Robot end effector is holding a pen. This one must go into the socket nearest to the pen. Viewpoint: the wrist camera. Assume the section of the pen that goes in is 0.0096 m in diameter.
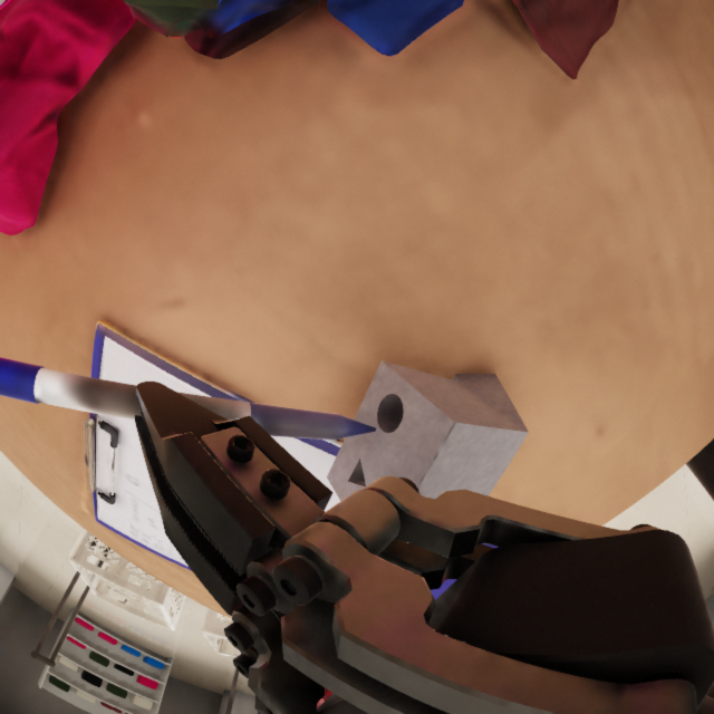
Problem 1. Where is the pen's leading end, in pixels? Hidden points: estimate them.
(374, 429)

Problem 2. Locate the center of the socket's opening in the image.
(389, 413)

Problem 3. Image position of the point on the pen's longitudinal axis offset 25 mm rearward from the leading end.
(312, 424)

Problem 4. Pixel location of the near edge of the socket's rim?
(403, 414)

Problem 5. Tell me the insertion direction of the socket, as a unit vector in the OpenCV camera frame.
[0.81, 0.22, 0.55]

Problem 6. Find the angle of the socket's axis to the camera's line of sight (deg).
50

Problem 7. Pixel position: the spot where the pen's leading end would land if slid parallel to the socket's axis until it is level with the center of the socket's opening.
(376, 429)

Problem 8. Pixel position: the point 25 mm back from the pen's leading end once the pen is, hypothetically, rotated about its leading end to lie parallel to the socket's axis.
(315, 421)

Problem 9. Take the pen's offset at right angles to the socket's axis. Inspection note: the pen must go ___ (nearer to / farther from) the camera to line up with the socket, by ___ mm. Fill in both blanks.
Nearer to, 5.9 mm

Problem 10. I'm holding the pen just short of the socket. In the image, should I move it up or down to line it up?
up

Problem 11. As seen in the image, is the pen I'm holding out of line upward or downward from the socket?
downward

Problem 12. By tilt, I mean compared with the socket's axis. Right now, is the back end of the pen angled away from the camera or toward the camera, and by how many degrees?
Away from the camera, 5 degrees

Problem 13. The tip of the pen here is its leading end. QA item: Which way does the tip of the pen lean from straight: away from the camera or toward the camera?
The tip leans 5° toward the camera.

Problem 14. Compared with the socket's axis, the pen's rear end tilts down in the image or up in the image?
down

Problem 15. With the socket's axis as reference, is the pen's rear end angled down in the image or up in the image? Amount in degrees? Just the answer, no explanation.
3° down
